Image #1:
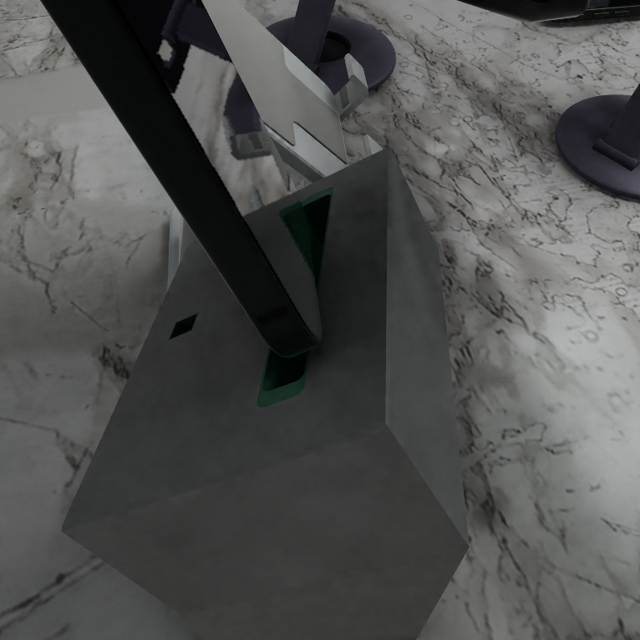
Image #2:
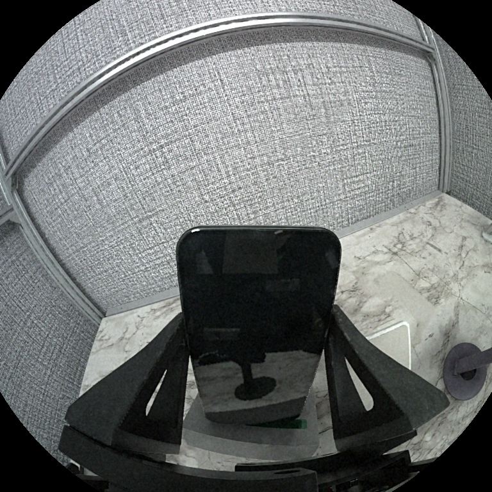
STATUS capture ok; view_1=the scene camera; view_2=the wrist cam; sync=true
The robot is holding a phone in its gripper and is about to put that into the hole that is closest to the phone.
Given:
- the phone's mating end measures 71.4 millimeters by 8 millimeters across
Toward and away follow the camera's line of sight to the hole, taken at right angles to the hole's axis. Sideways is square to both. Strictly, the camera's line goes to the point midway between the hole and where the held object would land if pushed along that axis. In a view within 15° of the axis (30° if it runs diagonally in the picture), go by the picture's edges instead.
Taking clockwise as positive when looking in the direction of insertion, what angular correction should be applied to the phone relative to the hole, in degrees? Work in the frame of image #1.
10°
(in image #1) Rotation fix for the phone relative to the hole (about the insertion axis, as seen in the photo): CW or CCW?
CW
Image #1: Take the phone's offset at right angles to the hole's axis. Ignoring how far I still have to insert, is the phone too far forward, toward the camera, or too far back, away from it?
It's too far forward.
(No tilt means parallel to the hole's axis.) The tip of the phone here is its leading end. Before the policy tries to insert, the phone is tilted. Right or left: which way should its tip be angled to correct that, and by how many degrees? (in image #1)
Right, 4 degrees
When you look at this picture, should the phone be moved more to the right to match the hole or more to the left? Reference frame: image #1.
right
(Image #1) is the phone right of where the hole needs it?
no
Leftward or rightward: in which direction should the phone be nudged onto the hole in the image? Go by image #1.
Rightward
